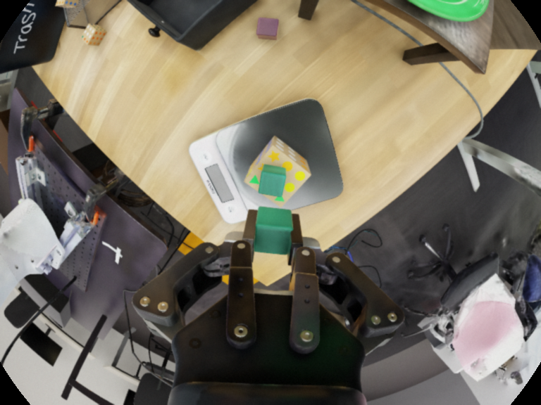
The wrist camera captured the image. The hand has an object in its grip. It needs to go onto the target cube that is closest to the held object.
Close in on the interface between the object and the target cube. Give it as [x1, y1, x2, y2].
[220, 140, 350, 270]
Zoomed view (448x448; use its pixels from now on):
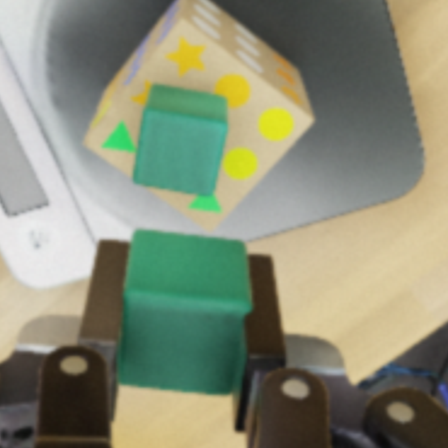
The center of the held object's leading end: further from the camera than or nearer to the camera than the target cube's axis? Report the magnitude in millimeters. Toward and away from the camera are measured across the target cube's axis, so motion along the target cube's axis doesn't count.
Further, 3.8 mm
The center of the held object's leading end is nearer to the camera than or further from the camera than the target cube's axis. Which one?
Further
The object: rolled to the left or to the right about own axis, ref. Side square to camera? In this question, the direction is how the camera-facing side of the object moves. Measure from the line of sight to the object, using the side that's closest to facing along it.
Right
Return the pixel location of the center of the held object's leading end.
[183, 277]
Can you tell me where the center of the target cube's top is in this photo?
[179, 155]
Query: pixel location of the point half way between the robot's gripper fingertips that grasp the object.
[181, 288]
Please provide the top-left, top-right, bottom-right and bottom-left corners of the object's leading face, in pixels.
[133, 224], [247, 237], [229, 326], [123, 314]
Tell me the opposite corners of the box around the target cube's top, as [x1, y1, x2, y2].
[131, 109, 229, 199]
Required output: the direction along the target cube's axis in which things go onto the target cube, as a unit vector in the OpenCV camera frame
[0.05, -0.48, 0.88]
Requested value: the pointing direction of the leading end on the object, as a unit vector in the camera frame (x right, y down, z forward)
[0.03, -0.50, 0.86]
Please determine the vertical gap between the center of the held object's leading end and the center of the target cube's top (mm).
59.5 mm
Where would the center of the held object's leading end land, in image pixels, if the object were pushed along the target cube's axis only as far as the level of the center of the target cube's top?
[191, 168]
